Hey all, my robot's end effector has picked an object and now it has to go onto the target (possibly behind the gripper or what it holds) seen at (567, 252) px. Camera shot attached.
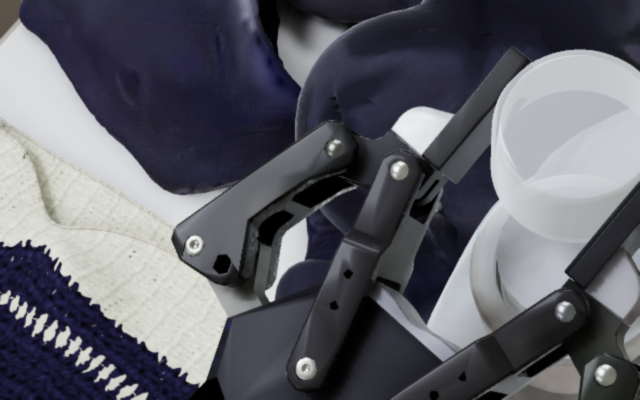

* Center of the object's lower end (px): (576, 163)
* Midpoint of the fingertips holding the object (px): (603, 110)
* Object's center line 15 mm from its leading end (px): (577, 141)
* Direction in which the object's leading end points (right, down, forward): [0.14, 0.36, 0.92]
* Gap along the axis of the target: 20.6 mm
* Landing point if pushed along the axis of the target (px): (579, 192)
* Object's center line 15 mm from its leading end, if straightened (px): (573, 140)

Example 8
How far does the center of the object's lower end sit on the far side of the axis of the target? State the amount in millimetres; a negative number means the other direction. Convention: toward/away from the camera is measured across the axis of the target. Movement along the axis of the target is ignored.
17.5

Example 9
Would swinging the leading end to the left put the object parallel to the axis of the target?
No

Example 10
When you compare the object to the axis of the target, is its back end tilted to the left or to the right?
Right
